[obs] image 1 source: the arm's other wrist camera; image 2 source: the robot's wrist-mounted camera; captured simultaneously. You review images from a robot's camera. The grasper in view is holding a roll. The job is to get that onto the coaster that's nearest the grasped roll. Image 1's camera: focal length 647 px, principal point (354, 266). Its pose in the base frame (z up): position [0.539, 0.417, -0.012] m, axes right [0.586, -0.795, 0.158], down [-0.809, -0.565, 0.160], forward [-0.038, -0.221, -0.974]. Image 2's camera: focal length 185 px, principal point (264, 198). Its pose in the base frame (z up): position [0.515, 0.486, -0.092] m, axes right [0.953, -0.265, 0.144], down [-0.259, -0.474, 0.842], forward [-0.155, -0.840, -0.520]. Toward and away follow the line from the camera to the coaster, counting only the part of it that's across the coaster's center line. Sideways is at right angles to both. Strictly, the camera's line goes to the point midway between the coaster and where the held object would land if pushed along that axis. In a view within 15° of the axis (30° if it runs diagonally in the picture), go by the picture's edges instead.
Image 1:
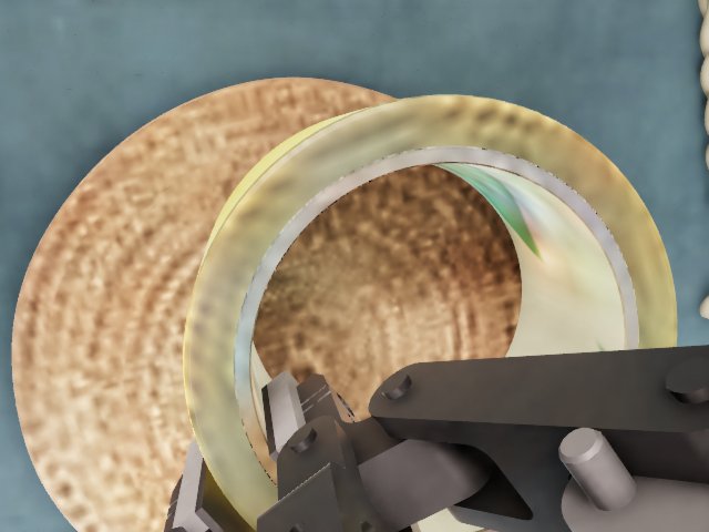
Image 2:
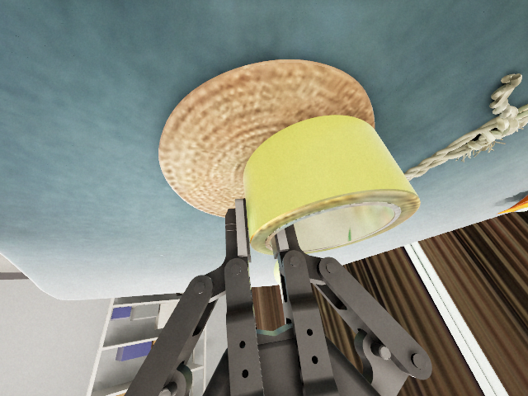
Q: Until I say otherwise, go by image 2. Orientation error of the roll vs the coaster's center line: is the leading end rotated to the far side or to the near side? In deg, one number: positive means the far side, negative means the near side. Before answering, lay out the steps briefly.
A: Leading end at (307, 172)
50 mm back along its center line: (328, 234)
If it were straight, that would be at (328, 233)
The difference has a component of 0.6 px to the far side
At about 0.48 px/mm, that's 0.6 / 0.48 = 1.2 mm
Its rear end leans asin(1.2 / 50) = 1° that way, so its leading end points to the near side
So: -1

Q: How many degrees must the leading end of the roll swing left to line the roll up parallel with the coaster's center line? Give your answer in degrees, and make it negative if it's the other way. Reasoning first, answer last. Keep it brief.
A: Leading end at (307, 172)
50 mm back along its center line: (328, 234)
If it were straight, that would be at (328, 233)
The difference has a component of 0.7 px left
At about 1.63 px/mm, that's 0.7 / 1.63 = 0.4 mm
Its rear end leans asin(0.4 / 50) = 0° that way
So: 0
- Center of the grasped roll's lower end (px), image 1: (389, 301)
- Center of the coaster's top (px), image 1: (316, 371)
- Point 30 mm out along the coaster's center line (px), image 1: (329, 412)
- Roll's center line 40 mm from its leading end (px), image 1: (432, 345)
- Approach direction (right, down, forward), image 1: [-0.16, -0.16, 0.97]
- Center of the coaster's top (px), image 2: (272, 176)
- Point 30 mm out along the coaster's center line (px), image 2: (279, 210)
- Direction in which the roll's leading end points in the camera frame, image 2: [-0.14, -0.86, 0.50]
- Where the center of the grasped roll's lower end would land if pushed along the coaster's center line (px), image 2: (306, 169)
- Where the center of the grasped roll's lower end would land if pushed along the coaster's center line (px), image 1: (387, 299)

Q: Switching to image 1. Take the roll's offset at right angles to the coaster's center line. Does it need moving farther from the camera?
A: Yes.

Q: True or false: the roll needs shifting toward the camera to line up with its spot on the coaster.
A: False

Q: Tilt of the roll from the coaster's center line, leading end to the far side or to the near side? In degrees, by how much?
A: Near side, 2 degrees

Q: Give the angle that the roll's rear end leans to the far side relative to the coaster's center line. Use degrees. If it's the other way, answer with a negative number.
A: 2

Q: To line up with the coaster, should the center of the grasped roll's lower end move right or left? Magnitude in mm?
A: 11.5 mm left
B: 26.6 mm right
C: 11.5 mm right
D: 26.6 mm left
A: D

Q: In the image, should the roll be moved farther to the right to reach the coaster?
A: No
